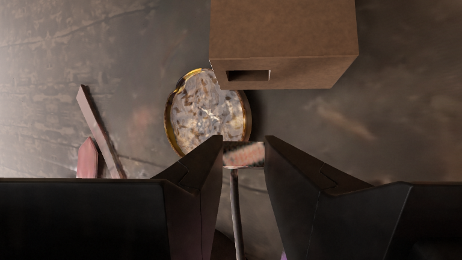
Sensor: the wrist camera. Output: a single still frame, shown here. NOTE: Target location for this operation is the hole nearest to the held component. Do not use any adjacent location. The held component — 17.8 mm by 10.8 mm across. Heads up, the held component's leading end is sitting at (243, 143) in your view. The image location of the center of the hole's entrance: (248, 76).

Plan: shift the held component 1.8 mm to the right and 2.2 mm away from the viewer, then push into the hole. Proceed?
No. That move goes the wrong way. Swing the held component's back end 4° away from the viewer, pivoting on its leading end. Shift the held component 1.8 mm to the right and 2.2 mm toward the viewer. Then push it straight in.
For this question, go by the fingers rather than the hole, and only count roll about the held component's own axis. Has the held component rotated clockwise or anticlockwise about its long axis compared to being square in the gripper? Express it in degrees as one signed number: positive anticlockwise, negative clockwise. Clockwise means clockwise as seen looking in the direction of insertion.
7
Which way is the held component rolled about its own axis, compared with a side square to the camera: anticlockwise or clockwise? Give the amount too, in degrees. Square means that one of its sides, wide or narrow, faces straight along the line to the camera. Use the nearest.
Anticlockwise, 3°
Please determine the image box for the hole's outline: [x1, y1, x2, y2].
[225, 69, 270, 81]
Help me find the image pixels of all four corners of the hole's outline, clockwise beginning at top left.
(225, 70), (270, 69), (269, 80), (228, 81)
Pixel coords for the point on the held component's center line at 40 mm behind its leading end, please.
(240, 244)
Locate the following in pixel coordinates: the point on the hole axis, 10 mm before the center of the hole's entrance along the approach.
(248, 97)
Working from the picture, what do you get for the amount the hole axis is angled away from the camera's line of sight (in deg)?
67°
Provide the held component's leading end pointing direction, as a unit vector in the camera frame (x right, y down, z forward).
[0.04, -0.97, 0.26]
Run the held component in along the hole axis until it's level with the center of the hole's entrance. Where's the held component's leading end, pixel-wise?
(244, 78)
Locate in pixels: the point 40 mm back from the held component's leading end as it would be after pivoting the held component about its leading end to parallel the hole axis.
(242, 243)
